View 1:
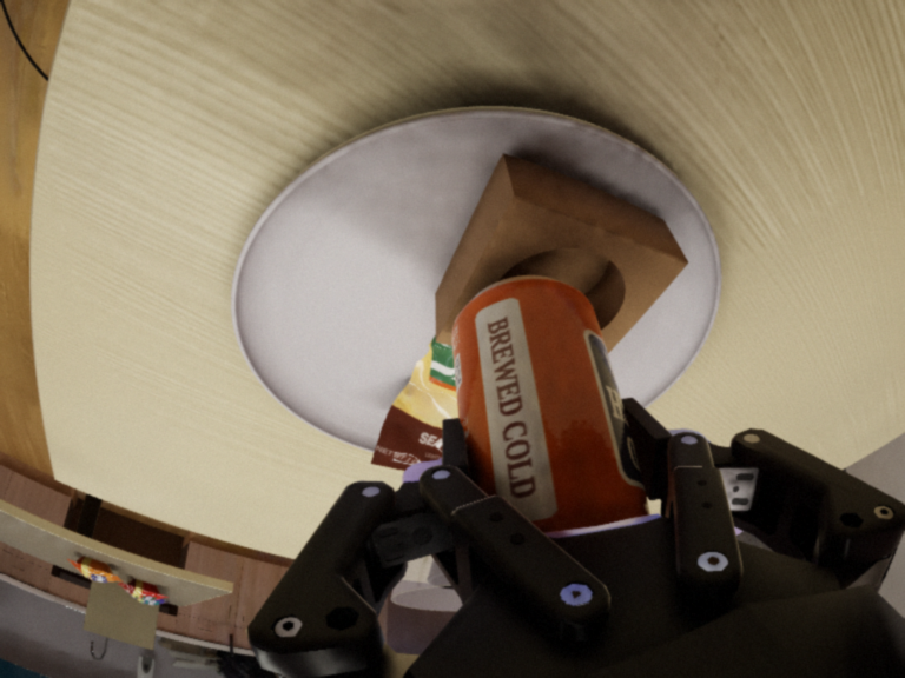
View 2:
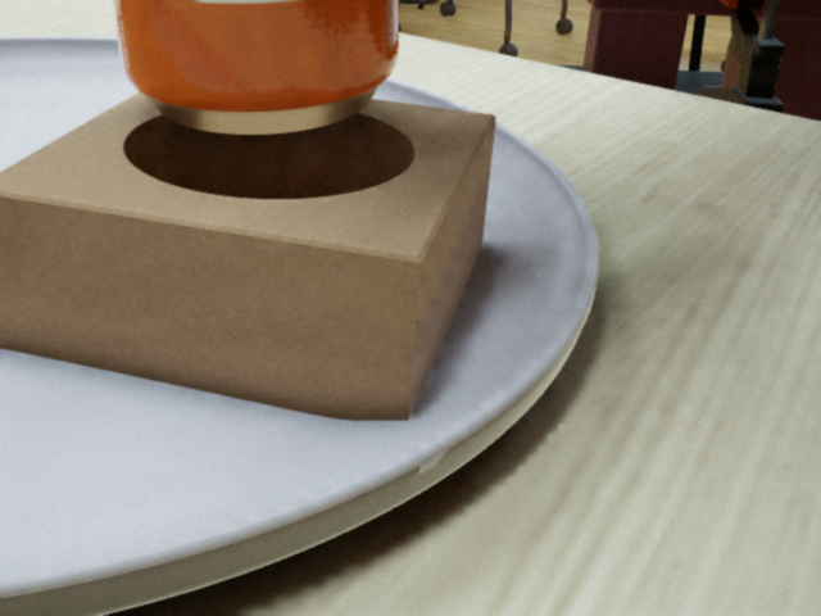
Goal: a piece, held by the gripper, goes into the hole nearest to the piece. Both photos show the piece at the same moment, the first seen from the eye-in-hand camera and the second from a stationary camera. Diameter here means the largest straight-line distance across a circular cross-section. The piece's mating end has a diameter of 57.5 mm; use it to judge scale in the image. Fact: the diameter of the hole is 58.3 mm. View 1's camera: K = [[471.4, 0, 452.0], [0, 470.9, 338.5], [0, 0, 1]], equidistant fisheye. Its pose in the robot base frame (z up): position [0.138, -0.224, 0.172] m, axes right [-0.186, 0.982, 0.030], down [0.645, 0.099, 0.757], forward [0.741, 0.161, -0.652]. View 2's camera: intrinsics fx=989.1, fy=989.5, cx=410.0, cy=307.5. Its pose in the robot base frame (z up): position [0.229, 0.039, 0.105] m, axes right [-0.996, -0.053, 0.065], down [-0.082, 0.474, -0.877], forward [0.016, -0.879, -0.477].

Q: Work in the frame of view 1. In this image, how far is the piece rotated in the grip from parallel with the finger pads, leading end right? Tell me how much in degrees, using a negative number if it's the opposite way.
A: 0

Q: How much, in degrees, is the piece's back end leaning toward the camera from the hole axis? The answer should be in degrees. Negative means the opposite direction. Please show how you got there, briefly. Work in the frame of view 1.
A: If it were straight, the piece would be seen about 47° from end-on
It's seen about 51° from end-on
Its back end leans 51 - 47 = 4° away from the camera, so its leading end points toward the camera
Final answer: -4
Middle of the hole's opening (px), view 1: (558,303)
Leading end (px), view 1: (520,314)
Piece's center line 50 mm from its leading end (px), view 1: (542,424)
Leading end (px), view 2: (265,96)
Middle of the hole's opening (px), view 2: (272,144)
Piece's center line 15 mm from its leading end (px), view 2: (260,27)
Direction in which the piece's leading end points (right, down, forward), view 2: [-0.01, 0.85, 0.52]
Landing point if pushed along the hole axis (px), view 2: (265,118)
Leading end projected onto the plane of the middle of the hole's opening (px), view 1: (519,305)
